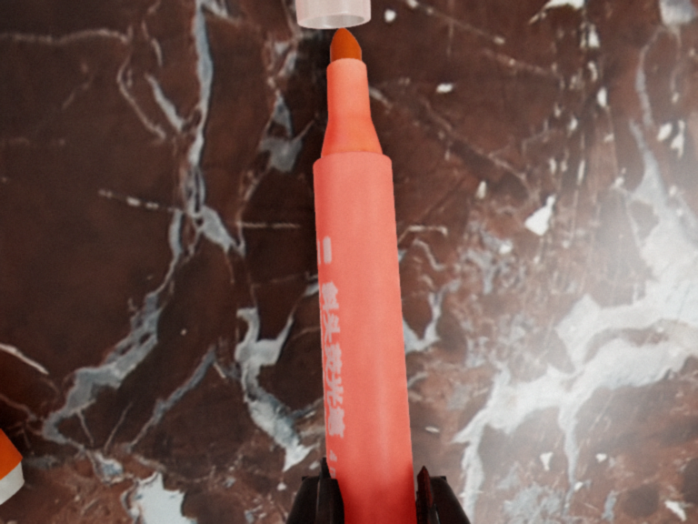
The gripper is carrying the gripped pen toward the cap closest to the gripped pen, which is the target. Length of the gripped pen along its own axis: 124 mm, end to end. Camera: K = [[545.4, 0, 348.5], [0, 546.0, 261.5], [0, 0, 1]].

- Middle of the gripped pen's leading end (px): (344, 33)
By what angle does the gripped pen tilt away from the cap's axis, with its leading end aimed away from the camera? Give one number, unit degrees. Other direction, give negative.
21
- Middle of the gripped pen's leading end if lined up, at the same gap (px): (334, 34)
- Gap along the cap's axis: 2 mm
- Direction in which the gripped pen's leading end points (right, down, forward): [-0.06, -0.99, 0.13]
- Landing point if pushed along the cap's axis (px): (343, 20)
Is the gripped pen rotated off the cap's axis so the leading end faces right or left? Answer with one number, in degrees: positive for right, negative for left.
0
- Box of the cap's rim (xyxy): [305, 15, 362, 27]
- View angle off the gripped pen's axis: 60°
